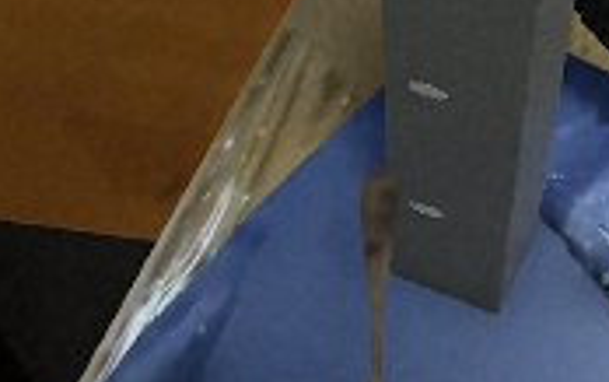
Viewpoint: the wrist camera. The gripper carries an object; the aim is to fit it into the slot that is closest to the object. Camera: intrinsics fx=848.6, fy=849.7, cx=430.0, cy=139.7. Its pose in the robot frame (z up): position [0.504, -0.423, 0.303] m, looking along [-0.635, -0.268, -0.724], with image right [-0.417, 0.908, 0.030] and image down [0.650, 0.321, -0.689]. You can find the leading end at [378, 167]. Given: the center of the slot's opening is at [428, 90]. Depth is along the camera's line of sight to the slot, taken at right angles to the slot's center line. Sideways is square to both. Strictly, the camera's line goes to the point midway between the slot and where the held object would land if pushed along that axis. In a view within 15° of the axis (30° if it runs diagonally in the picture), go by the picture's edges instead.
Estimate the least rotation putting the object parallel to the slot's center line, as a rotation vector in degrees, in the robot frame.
[0, -1, -27]
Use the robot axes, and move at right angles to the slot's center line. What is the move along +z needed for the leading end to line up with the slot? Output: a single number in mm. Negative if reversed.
2
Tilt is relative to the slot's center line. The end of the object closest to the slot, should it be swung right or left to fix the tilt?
It should be swung right.
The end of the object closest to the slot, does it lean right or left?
It leans left.
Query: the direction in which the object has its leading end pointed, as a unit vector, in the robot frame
[-0.89, -0.45, 0.01]
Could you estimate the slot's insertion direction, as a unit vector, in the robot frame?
[-1.00, 0.00, 0.00]
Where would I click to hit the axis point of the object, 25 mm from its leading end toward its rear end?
[378, 245]
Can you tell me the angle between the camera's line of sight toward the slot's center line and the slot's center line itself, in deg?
48
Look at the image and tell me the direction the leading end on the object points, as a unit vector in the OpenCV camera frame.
[-0.03, -0.73, 0.68]
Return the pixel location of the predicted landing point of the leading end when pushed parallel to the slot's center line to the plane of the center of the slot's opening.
[427, 95]
